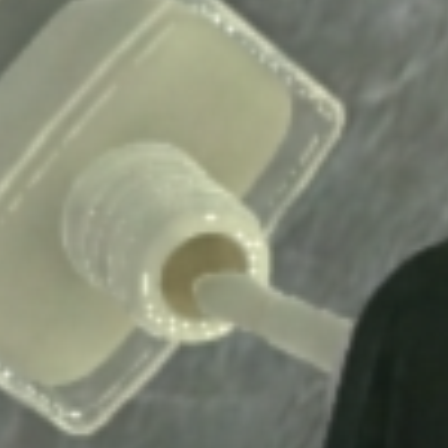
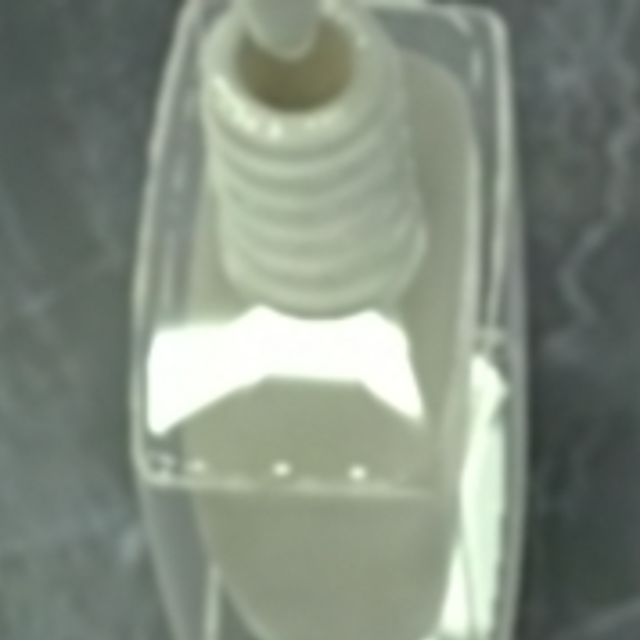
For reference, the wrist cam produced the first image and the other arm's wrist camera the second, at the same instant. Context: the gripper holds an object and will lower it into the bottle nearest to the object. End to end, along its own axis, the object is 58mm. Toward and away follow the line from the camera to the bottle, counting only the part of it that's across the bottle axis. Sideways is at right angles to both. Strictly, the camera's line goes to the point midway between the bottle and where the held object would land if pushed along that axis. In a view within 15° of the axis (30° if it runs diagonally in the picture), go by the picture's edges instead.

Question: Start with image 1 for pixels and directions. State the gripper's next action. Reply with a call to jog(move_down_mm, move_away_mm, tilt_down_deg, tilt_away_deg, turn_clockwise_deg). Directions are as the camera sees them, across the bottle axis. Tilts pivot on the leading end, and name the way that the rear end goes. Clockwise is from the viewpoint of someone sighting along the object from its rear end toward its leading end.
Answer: jog(-0.4, 0.2, 8, -3, 0)
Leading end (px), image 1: [206, 285]
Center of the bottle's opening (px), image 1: [204, 277]
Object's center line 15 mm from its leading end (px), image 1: [319, 337]
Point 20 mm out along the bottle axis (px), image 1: [321, 372]
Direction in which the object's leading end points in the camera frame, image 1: [-0.60, -0.27, 0.75]
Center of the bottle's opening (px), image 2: [295, 61]
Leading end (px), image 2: [296, 40]
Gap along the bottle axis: 0.1 cm
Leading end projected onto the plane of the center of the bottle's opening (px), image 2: [298, 55]
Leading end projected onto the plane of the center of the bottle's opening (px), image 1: [199, 280]

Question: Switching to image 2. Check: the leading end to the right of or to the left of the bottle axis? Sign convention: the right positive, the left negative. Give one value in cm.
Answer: 0.0
